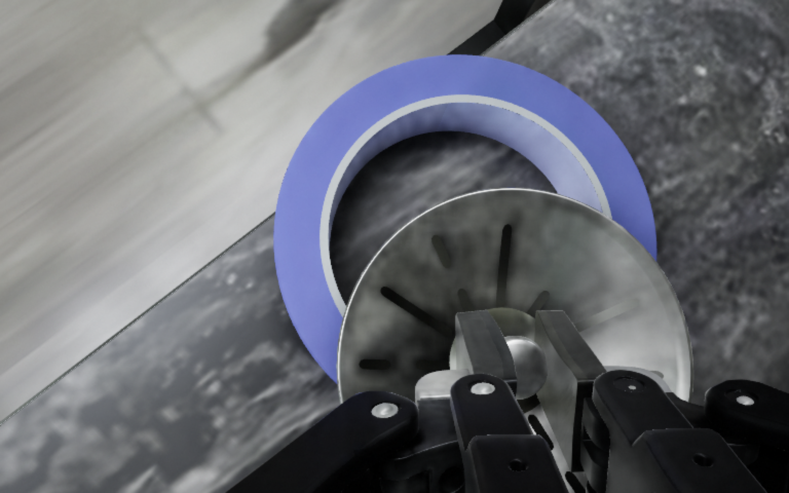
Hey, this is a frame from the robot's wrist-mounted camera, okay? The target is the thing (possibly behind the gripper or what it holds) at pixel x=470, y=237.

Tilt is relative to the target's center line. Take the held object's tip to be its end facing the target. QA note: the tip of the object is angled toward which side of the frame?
Right
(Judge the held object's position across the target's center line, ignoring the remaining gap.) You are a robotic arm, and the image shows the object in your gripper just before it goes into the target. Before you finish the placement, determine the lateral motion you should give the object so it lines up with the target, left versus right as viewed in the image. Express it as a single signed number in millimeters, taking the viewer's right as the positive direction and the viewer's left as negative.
-7 mm
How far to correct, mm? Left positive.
7 mm
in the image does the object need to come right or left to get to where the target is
left
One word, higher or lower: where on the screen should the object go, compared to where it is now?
higher
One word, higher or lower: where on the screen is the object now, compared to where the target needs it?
lower
